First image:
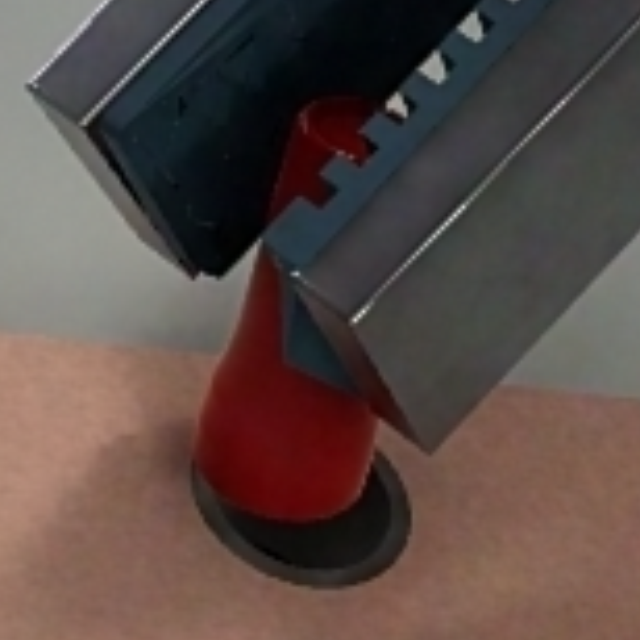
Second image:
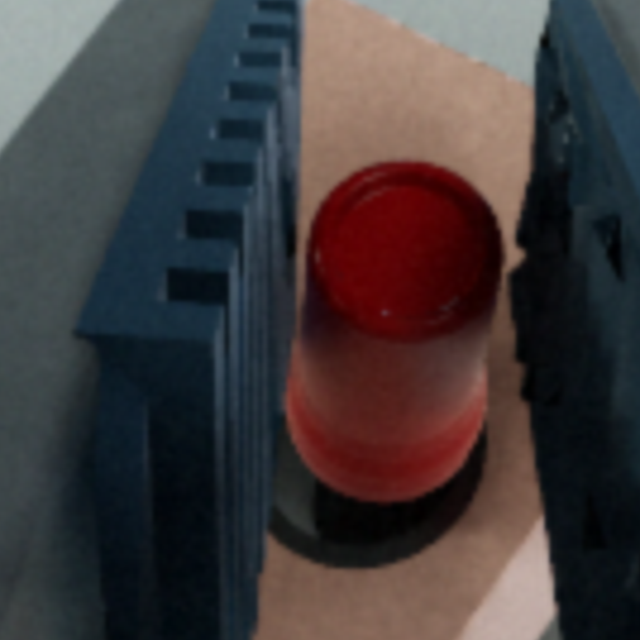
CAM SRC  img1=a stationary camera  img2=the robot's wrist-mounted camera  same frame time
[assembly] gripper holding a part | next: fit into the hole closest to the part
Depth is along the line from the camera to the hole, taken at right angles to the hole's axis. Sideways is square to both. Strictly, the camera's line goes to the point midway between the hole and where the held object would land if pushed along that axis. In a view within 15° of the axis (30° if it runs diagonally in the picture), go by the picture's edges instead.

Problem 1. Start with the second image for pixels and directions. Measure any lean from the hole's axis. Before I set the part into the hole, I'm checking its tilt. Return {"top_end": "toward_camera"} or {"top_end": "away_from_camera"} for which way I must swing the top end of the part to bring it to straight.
{"top_end": "away_from_camera"}
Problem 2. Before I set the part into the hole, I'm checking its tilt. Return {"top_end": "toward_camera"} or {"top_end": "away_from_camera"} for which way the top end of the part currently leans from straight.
{"top_end": "toward_camera"}
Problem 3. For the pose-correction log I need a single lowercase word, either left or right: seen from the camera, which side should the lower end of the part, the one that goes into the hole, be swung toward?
right
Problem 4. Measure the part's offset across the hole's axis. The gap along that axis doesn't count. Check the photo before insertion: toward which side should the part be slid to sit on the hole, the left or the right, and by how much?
The left, 2.9 mm
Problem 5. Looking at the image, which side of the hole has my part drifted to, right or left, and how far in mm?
Right, 2.9 mm
